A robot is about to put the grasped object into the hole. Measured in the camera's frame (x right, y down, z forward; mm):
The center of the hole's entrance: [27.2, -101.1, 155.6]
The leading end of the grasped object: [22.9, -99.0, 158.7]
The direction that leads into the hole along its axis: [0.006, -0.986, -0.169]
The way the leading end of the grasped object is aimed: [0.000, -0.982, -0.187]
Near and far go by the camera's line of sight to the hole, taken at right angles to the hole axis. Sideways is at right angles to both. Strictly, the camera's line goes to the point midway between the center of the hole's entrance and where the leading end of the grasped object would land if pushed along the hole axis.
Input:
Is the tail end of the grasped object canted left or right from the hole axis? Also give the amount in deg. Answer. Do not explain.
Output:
Right, 0.2°
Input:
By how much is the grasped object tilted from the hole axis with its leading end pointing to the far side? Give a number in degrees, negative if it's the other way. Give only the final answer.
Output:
-1.1
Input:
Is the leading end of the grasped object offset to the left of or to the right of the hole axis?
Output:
Left
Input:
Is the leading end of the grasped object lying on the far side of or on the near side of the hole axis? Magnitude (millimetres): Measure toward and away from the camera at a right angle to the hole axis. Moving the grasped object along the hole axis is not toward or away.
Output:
Far side, 2.1 mm
